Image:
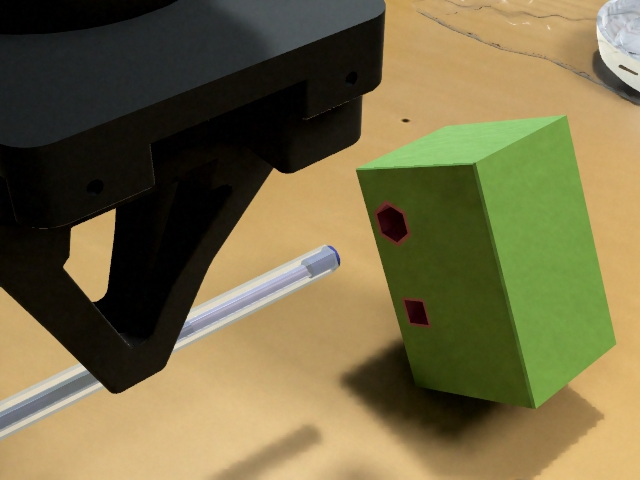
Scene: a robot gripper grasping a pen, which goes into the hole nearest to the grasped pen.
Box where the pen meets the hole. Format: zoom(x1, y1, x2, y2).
zoom(220, 100, 460, 340)
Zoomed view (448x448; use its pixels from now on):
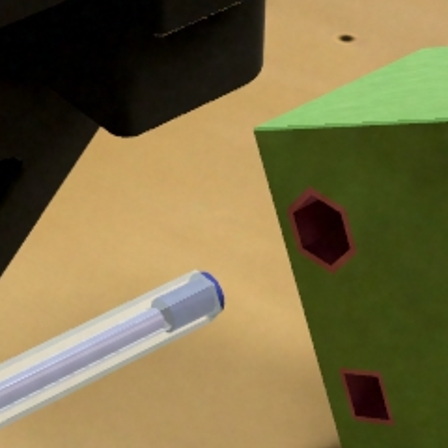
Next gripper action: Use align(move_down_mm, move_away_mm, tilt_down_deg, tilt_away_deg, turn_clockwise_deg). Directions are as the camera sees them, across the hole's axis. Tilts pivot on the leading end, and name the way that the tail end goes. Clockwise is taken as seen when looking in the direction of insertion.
align(0.1, -2.3, 2, -4, 0)
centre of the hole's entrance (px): (321, 230)
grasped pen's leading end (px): (210, 289)
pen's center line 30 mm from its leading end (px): (41, 372)
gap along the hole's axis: 22 mm
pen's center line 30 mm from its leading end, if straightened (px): (51, 374)
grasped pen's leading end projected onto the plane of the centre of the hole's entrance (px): (312, 234)
